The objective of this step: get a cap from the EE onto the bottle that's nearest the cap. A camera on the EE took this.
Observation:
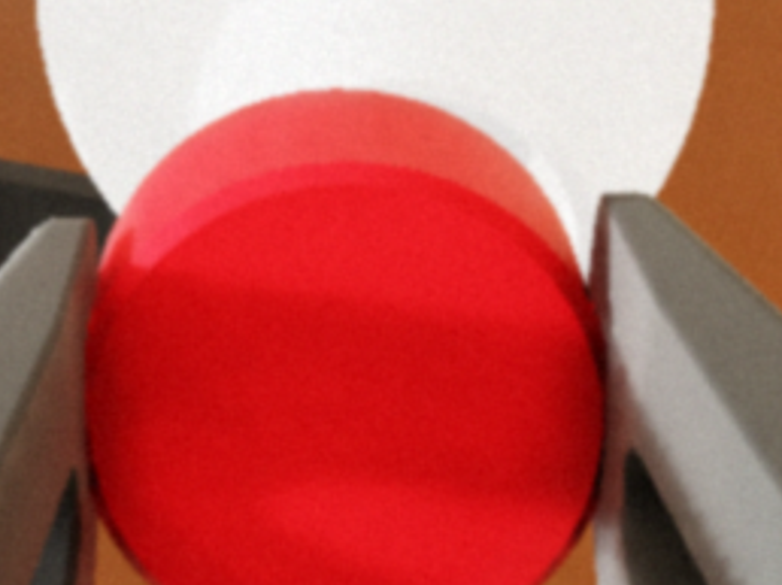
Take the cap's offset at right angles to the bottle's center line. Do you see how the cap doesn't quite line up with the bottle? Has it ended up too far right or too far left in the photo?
It's ended up too far left.
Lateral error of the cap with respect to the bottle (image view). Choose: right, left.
Left
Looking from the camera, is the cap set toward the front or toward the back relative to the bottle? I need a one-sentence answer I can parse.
It is set toward the back.
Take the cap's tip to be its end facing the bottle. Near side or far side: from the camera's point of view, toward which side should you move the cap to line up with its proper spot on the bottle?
Near side
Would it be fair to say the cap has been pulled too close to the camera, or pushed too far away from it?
pushed
